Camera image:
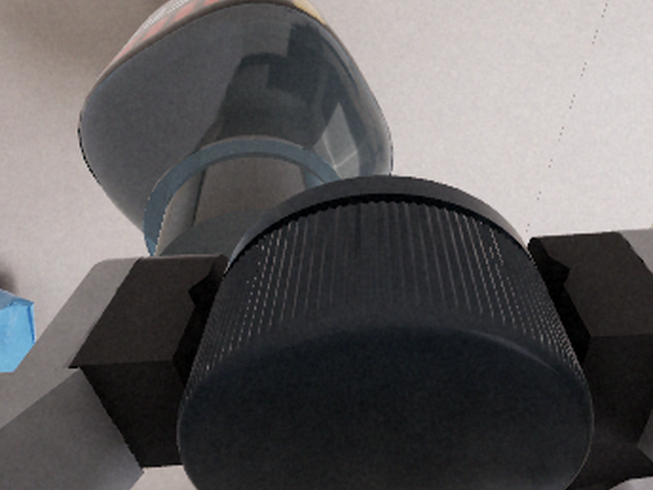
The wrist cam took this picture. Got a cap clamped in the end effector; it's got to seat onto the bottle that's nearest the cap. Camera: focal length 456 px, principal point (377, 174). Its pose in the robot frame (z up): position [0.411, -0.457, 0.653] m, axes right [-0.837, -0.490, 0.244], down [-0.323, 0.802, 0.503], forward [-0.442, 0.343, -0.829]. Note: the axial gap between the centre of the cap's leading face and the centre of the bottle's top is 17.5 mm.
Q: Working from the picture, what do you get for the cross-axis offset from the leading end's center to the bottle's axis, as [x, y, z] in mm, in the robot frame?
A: [8.7, 17.2, 0.0]
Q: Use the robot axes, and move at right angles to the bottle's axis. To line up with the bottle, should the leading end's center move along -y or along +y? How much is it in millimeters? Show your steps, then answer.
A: Move right ≈ -16.6 mm, along [-0.84, -0.54, 0.00]
Move farther from the camera ≈ 9.8 mm, along [-0.54, 0.84, 0.00]
y: -16.6 × -0.54 + 9.8 × 0.84 = 17.2 mm
=> +y, 17.2 mm
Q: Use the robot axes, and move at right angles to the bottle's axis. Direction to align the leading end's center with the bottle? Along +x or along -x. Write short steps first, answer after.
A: Move right ≈ -16.6 mm, along [-0.84, -0.54, 0.00]
Move farther from the camera ≈ 9.8 mm, along [-0.54, 0.84, 0.00]
x: -16.6 × -0.84 + 9.8 × -0.54 = 8.7 mm
=> +x
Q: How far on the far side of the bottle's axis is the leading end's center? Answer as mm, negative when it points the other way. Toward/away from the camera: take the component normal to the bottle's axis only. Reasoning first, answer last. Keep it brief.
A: Leading end at (380, 307), bottle at (257, 291)
Gap along the axis ≈ 17.5 mm
Pushed straight on, it lands at (353, 225)
Its miss has a component of 46.3 px closer to the camera
Scale that way ≈ 4.74 px/mm
Offset = 46.3 / 4.74 = 9.8 mm
=> -9.8
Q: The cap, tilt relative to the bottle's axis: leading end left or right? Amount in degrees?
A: right, 12°
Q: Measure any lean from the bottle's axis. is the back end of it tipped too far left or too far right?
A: left
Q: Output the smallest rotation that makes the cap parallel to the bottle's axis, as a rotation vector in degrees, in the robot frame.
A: [6, -11, 0]
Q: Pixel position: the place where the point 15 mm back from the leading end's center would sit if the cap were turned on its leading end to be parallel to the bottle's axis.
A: (418, 420)
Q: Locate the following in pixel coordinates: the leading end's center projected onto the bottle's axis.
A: (260, 387)
